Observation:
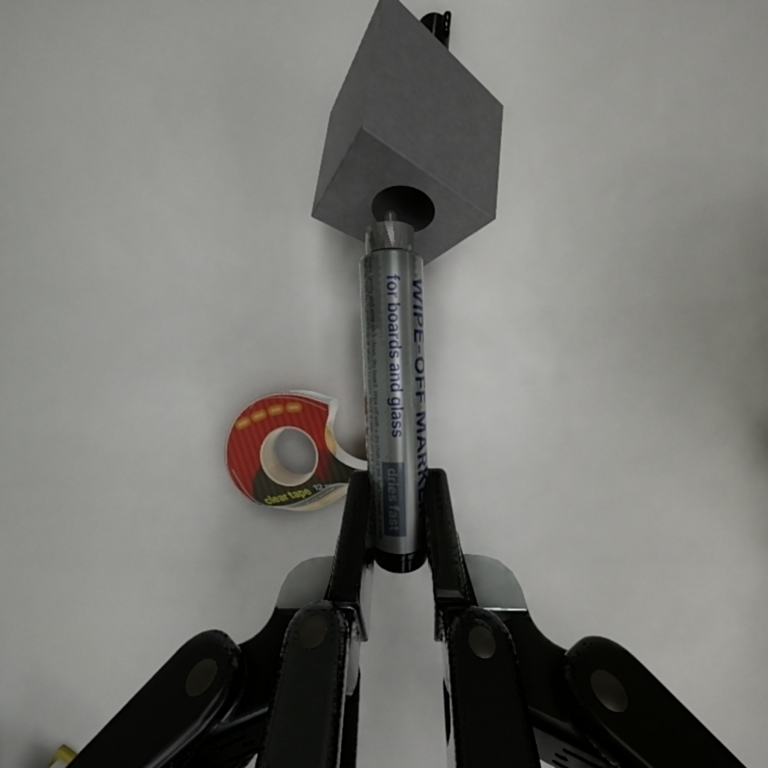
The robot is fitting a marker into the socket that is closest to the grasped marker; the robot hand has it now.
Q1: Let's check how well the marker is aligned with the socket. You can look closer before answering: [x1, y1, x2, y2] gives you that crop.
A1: [200, 100, 570, 470]
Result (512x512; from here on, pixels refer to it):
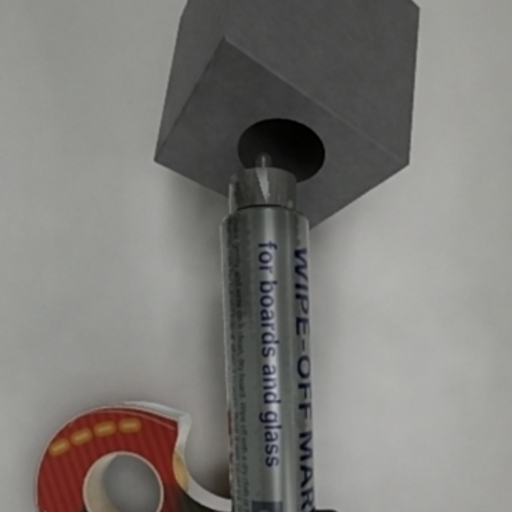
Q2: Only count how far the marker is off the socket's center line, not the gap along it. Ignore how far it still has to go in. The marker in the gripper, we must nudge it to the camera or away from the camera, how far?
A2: Away from the camera, 3.2 mm.
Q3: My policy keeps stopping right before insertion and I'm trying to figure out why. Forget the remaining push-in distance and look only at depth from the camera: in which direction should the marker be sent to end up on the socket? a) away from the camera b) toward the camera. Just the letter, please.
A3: a
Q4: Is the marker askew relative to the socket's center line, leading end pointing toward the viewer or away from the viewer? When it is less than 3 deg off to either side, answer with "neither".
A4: toward
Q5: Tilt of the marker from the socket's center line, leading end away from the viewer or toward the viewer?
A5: toward
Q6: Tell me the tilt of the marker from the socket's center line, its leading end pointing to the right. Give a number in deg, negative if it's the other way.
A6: -10
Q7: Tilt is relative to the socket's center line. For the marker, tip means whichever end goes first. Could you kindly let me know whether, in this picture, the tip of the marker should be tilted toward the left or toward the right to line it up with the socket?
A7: The tip should be tilted toward the right.
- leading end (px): (262, 153)
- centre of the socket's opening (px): (280, 154)
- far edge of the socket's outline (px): (276, 183)
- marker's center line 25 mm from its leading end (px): (266, 275)
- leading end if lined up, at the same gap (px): (279, 167)
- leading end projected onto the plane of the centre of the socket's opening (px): (264, 140)
